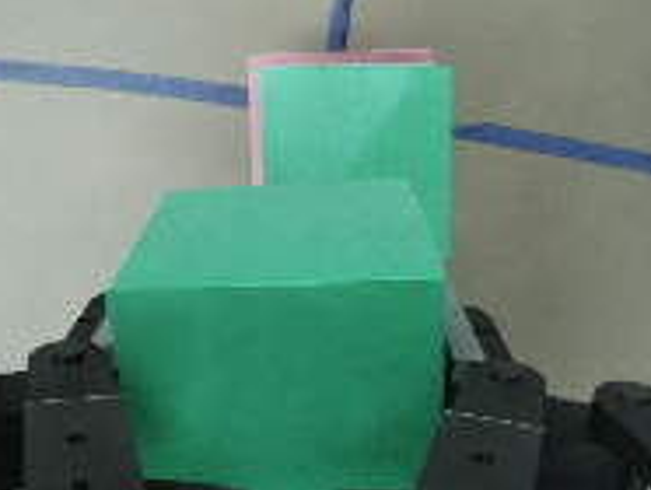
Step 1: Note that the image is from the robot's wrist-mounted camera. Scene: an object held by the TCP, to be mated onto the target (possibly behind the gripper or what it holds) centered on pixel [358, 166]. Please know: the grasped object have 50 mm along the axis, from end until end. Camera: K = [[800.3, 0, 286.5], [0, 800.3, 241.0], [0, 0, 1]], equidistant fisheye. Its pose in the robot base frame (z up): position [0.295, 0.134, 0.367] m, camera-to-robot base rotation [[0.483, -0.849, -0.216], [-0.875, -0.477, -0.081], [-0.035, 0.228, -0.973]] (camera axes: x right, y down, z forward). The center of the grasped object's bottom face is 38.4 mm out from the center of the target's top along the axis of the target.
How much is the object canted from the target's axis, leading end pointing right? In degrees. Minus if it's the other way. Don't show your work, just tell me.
0
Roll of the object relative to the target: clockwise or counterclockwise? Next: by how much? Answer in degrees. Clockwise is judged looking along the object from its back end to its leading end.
2° counterclockwise
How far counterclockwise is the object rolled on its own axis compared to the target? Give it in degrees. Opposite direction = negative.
2
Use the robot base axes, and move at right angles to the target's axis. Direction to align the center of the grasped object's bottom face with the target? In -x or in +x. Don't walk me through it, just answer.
+x
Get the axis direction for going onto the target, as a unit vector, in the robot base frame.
[0.00, 0.00, -1.00]
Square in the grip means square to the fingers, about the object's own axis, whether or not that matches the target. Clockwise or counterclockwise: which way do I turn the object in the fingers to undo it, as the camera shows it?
clockwise
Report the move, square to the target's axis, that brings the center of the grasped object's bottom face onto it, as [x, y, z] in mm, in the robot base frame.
[25.9, -3.3, 0.0]
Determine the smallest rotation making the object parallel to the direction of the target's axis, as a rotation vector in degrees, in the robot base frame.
[-4, 6, 0]
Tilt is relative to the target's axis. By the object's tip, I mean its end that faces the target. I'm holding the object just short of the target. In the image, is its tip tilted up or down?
Up
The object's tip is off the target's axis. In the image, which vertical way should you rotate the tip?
Down
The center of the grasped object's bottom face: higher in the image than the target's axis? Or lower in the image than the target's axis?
Lower
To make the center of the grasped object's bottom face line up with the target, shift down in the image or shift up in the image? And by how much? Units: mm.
21.1 mm up
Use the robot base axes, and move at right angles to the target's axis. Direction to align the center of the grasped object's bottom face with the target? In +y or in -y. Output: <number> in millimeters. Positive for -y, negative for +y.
3.3
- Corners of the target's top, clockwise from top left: [258, 67], [453, 64], [452, 262], [264, 265]
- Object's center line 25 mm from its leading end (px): [288, 347]
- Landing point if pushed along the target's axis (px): [296, 247]
